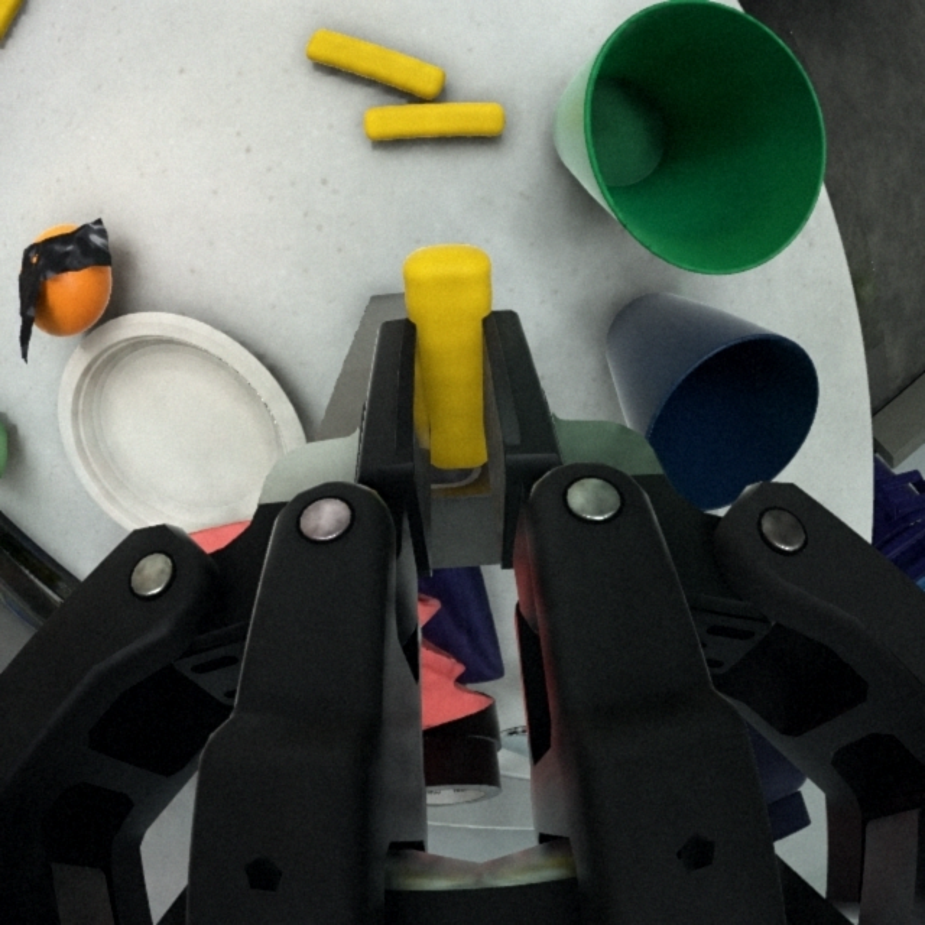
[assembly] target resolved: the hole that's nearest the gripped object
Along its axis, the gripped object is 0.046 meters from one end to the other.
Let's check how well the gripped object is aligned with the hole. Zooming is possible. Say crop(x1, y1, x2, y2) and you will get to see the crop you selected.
crop(320, 180, 670, 530)
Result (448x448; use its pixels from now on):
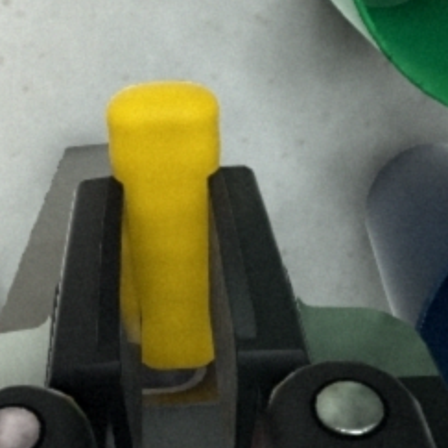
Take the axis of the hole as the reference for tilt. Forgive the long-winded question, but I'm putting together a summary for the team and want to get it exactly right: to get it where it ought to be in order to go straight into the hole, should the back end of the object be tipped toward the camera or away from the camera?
Away
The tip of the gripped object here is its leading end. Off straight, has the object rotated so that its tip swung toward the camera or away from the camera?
Away from the camera
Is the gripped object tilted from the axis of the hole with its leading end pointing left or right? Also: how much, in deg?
0°
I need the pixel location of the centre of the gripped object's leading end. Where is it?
(178, 356)
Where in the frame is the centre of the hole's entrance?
(149, 366)
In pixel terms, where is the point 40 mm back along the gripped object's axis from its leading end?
(164, 128)
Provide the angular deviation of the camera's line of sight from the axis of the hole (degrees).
51°
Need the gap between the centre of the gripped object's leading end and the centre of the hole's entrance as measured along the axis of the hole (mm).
1.2 mm
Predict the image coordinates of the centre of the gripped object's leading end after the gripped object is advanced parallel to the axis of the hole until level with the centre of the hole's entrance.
(179, 362)
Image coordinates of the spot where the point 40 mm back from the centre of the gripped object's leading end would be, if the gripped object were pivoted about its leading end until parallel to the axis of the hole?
(159, 114)
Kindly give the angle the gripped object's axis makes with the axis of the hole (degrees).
8°
